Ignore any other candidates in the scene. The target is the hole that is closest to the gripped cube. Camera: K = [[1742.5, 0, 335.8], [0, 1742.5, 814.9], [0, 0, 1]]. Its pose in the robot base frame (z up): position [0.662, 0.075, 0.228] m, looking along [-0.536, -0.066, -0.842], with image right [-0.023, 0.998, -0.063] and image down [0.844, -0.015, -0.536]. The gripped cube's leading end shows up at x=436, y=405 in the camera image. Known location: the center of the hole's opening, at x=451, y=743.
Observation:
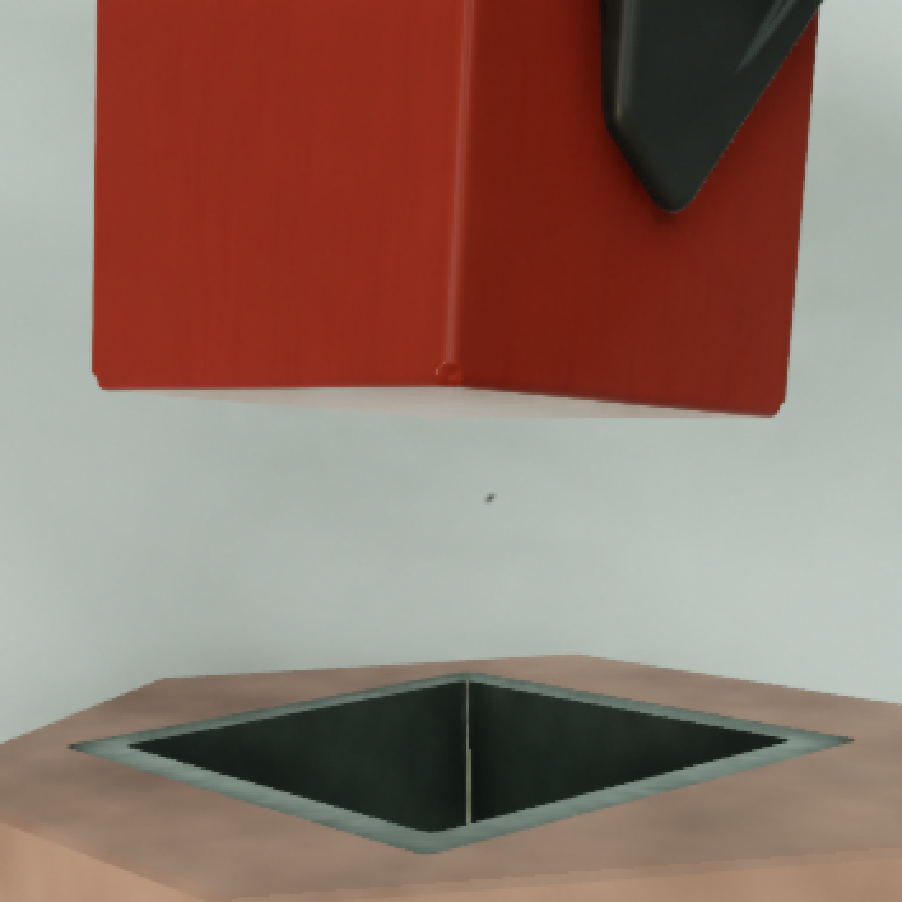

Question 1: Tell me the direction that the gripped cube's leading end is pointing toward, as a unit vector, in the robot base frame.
[0.73, -0.07, -0.68]
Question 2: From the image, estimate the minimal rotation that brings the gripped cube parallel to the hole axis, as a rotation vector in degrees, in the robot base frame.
[3, 4, 3]
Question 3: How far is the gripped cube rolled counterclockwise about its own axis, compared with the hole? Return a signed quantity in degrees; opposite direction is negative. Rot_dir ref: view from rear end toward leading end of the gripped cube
5
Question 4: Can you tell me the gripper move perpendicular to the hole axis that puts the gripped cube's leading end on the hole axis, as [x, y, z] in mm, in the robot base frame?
[-1.7, 1.0, -1.6]
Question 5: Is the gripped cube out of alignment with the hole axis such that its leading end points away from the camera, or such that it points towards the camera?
Towards
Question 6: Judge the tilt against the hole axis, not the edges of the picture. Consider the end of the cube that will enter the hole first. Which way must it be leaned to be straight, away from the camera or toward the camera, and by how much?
Away from the camera, 4°
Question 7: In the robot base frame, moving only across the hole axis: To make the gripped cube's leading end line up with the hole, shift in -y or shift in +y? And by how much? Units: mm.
+y, 1 mm
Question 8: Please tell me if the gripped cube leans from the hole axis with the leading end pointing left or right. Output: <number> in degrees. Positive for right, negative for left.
-4
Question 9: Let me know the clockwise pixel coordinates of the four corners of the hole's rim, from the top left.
x=122, y=745, x=465, y=680, x=793, y=740, x=431, y=834
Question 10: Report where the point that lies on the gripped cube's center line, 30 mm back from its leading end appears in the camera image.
x=452, y=89
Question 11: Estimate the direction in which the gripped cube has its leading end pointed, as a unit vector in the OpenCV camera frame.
[-0.04, 0.98, 0.19]
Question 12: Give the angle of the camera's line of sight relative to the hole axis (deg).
77°
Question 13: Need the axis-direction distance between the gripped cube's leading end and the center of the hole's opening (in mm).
35 mm
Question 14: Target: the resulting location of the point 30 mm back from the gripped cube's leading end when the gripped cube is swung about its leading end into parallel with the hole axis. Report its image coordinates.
x=431, y=85
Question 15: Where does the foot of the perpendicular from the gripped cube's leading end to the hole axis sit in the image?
x=446, y=403
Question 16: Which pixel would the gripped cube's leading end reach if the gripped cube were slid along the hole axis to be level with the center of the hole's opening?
x=442, y=748
